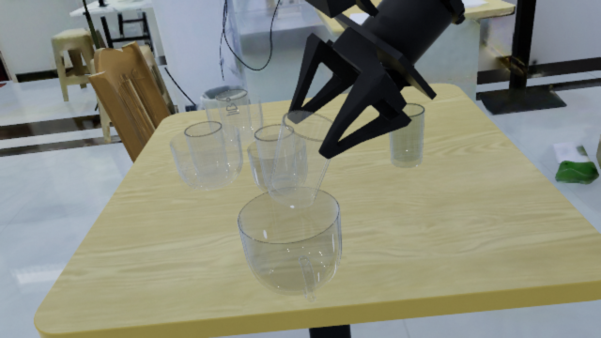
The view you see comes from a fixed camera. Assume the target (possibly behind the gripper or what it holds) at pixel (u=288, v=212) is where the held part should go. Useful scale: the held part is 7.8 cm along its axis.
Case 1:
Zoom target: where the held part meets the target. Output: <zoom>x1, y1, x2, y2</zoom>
<zoom>180, 60, 390, 270</zoom>
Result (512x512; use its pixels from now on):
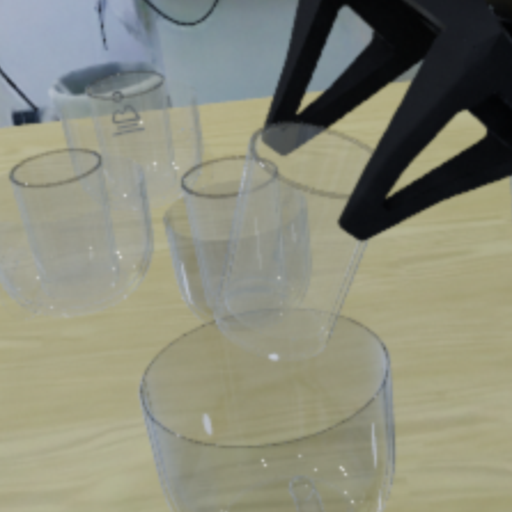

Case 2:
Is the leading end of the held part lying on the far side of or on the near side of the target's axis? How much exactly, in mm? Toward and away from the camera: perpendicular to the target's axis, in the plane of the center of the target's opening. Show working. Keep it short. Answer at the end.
Leading end at (271, 326), target at (264, 371)
Gap along the axis ≈ 18.9 mm
Pushed straight in, it lands at (276, 365)
Its miss has a component of 3.7 px to the far side
Scale that way ≈ 1.33 px/mm
Offset = 3.7 / 1.33 = 2.8 mm
Final answer: Far side, 2.8 mm

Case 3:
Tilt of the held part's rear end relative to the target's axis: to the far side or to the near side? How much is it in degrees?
Near side, 7°

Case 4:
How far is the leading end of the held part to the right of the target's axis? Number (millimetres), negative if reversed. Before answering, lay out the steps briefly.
Leading end at (271, 326), target at (264, 371)
Gap along the axis ≈ 18.9 mm
Pushed straight in, it lands at (276, 365)
Its miss has a component of 13.2 px right
Scale that way ≈ 2.48 px/mm
Offset = 13.2 / 2.48 = 5.3 mm
Final answer: 5.3

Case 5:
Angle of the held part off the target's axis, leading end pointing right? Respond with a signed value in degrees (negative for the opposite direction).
-20

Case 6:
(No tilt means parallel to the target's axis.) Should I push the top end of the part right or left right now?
Left
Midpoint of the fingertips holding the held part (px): (309, 188)
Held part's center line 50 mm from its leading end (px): (302, 221)
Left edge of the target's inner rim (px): (143, 389)
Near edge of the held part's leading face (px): (274, 362)
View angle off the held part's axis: 56°
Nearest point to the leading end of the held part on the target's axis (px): (258, 331)
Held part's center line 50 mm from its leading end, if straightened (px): (254, 213)
